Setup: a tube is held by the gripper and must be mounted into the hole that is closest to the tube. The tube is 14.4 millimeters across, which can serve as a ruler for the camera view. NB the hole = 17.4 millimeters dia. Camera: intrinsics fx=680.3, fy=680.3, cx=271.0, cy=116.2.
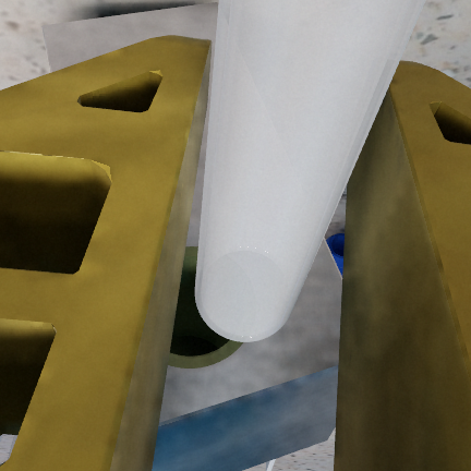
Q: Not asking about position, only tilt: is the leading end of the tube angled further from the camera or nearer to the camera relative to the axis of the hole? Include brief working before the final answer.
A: Leading end at (245, 292)
50 mm back along its center line: (298, 78)
If it were straight, that would be at (294, 34)
The difference has a component of 41.0 px nearer to the camera
At about 7.91 px/mm, that's 41.0 / 7.91 = 5.2 mm
Its rear end leans asin(5.2 / 50) = 6° that way, so its leading end points further from the camera
Answer: further

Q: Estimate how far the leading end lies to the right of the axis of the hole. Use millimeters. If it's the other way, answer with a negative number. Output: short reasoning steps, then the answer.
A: Leading end at (245, 292), hole at (191, 303)
Gap along the axis ≈ 14.3 mm
Pushed straight in, it lands at (237, 333)
Its miss has a component of 48.8 px to the right
Scale that way ≈ 6.19 px/mm
Offset = 48.8 / 6.19 = 7.9 mm
Answer: 7.9

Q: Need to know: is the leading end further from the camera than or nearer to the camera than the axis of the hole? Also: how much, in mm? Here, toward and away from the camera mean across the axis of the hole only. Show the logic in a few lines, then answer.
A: Leading end at (245, 292), hole at (191, 303)
Gap along the axis ≈ 14.3 mm
Pushed straight in, it lands at (237, 333)
Its miss has a component of 24.7 px nearer to the camera
Scale that way ≈ 5.88 px/mm
Offset = 24.7 / 5.88 = 4.2 mm
Answer: nearer, 4.2 mm

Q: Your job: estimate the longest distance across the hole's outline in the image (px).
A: 107 px

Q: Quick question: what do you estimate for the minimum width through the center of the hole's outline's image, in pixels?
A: 99 px

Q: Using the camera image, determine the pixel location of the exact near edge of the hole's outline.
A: (183, 355)

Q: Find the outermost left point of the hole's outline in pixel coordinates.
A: (138, 297)

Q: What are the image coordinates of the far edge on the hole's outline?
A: (198, 256)

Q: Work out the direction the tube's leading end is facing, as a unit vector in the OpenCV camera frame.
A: [-0.12, 0.57, 0.81]

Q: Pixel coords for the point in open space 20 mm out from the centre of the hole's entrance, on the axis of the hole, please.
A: (195, 240)

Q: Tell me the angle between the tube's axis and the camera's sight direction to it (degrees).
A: 21 deg

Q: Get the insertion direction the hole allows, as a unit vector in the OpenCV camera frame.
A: [-0.12, 0.65, 0.75]
